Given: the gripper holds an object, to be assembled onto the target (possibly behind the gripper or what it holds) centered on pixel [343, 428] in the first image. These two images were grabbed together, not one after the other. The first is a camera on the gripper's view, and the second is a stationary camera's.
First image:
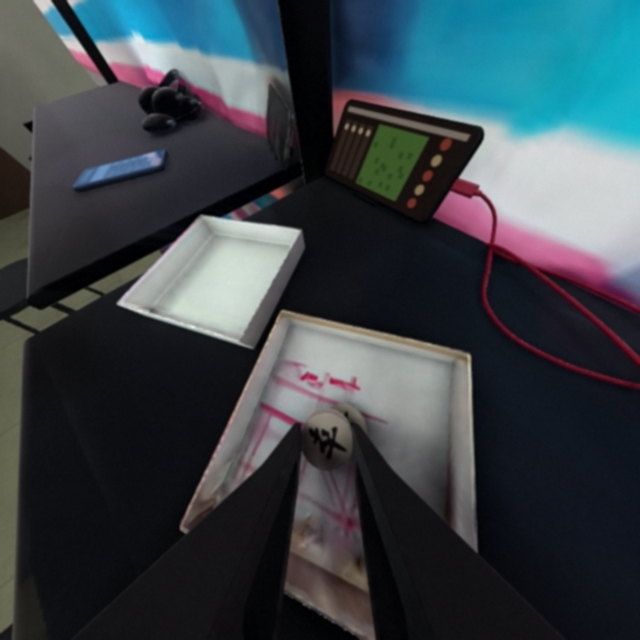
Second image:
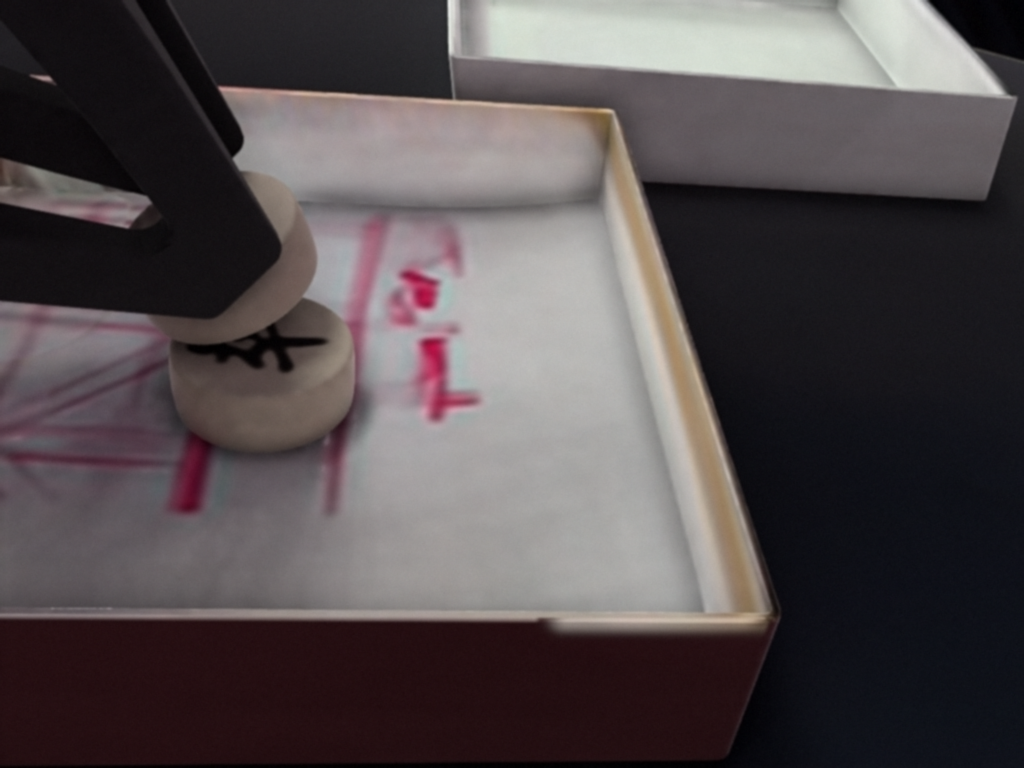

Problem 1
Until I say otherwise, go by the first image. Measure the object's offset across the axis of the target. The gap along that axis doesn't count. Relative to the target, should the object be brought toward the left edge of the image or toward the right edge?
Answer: It should be brought toward the right edge.
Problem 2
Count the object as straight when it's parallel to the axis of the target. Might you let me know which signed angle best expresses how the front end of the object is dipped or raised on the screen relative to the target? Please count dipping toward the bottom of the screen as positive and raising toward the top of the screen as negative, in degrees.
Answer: -18°
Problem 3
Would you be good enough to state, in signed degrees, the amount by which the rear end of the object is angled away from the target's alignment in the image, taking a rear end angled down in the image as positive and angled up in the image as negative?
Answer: +18°
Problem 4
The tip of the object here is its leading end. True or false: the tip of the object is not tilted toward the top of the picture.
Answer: False
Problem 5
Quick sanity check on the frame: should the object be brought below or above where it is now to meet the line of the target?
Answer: Above
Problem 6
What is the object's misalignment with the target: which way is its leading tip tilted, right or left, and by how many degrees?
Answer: Left, 3 degrees
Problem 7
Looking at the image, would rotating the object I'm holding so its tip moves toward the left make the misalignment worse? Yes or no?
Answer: Yes
